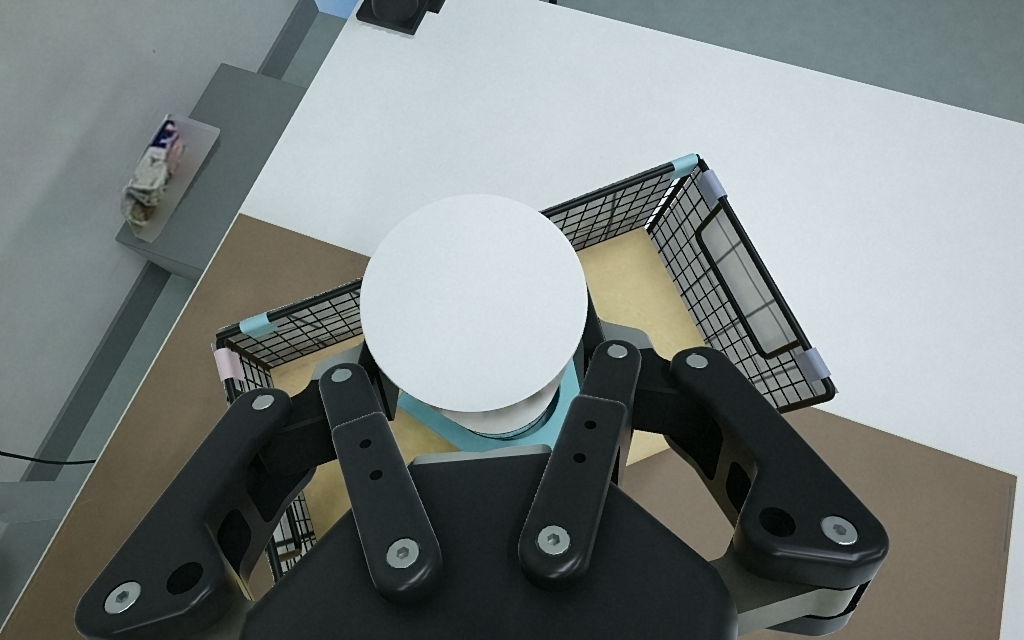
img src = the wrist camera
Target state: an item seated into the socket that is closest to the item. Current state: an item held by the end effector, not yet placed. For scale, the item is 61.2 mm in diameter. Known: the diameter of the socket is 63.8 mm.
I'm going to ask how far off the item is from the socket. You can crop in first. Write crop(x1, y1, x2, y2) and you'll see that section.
crop(320, 180, 650, 510)
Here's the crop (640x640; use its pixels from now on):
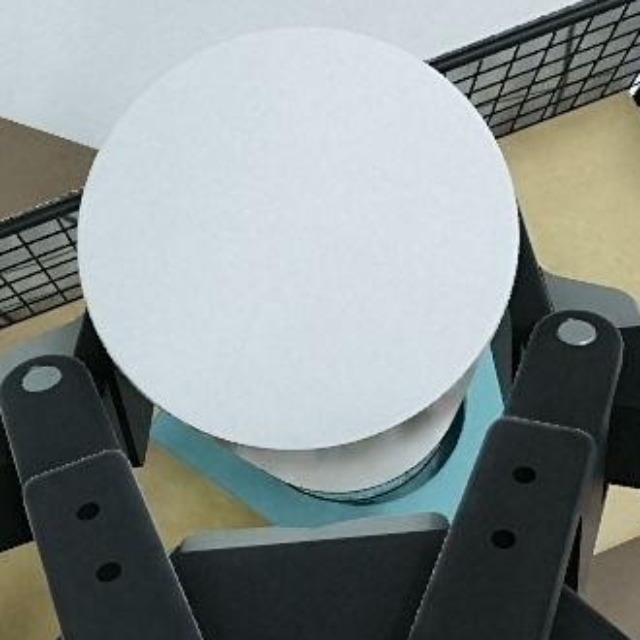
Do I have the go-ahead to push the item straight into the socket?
No. Swing the item's top 2° up in the image, pivoting on its leading end. Shift the item 4 mm right and 1 mm up in the image. Then slide it straight in.
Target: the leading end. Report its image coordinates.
(347, 397)
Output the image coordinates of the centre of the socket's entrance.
(361, 398)
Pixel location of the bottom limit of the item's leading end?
(347, 503)
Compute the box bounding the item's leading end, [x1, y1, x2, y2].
[244, 296, 450, 502]
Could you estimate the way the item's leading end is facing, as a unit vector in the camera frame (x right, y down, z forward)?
[0.01, 0.24, 0.97]
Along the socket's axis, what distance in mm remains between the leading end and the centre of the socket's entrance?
Hard to tell from nearly end-on: probably 0 to 26 mm. A side view would settle it.
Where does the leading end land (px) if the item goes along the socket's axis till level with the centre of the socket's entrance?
(349, 402)
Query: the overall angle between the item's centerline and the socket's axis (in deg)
2°
